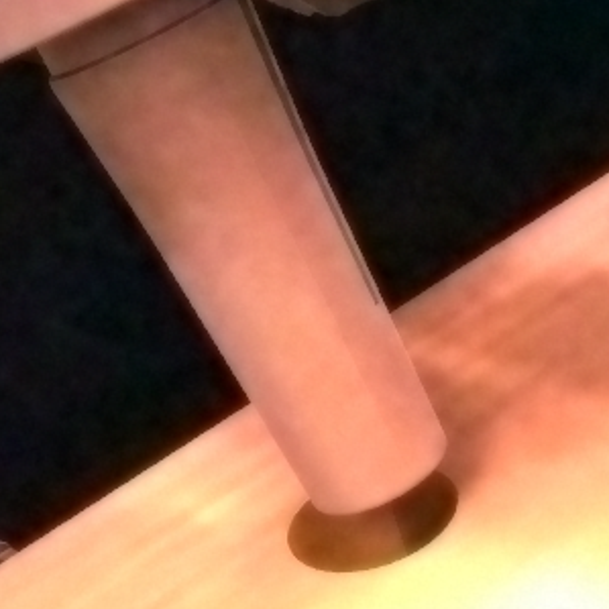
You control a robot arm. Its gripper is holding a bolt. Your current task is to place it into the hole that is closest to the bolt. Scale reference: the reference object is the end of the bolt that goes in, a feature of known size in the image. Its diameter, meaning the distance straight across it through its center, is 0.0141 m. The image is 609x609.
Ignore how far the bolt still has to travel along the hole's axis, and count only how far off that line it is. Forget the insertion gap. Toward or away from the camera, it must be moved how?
Toward the camera
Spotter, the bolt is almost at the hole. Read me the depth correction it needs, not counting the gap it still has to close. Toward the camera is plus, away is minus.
+1 mm
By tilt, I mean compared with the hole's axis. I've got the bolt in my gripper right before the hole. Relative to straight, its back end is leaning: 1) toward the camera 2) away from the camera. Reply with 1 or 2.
2
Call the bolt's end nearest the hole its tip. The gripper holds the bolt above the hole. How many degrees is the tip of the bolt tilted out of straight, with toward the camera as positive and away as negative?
+8°
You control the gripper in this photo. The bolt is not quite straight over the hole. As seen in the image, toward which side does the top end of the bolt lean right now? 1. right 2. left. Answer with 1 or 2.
2
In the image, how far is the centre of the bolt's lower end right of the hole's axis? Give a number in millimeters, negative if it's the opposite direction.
2
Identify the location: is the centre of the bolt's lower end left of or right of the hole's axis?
right
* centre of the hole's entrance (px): [372, 515]
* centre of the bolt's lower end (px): [381, 473]
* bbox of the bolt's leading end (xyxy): [314, 430, 448, 517]
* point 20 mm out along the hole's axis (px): [308, 328]
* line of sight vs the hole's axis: 57°
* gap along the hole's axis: 3 mm
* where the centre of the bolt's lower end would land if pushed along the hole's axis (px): [390, 501]
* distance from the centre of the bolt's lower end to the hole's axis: 2 mm
